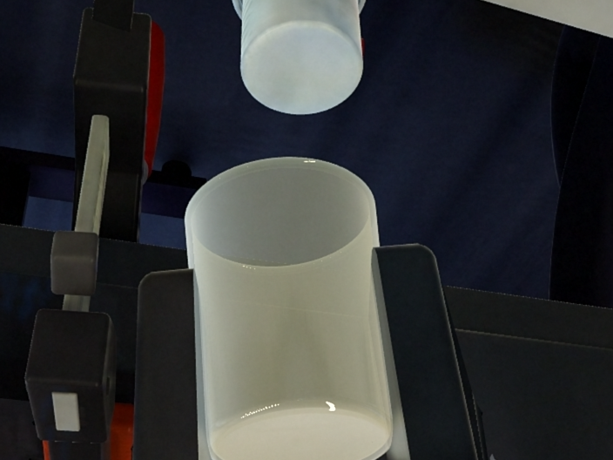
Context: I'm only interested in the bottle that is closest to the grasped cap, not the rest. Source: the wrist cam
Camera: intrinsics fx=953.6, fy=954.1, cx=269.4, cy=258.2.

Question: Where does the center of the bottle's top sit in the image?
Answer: (301,72)
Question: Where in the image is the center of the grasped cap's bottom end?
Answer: (280,217)
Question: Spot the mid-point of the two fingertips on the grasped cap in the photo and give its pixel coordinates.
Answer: (289,311)
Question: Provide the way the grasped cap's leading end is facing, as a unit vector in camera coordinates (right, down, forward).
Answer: [-0.07, -0.83, 0.55]
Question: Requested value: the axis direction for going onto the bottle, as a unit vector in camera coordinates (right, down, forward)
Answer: [-0.01, -0.79, 0.61]
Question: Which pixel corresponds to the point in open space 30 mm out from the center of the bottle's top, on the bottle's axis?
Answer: (309,237)
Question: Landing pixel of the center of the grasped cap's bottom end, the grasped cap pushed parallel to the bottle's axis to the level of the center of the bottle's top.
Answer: (277,93)
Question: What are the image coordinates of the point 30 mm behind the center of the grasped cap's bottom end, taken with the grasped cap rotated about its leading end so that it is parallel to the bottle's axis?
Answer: (284,426)
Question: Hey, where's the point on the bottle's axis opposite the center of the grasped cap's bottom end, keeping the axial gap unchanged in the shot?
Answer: (307,197)
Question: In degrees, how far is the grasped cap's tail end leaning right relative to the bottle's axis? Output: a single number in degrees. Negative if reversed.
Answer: 3
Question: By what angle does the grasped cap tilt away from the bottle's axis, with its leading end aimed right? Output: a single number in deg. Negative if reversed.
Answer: -3
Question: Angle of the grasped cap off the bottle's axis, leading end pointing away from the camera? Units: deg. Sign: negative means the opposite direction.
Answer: -5
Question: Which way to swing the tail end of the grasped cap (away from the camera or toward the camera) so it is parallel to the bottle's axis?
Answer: toward
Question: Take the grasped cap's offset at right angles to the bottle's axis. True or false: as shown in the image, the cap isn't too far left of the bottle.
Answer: False
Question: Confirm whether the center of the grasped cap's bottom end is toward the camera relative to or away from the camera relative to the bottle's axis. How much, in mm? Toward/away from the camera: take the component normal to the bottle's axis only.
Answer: away, 3.7 mm
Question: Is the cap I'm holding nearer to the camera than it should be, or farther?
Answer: It's farther than it should be.
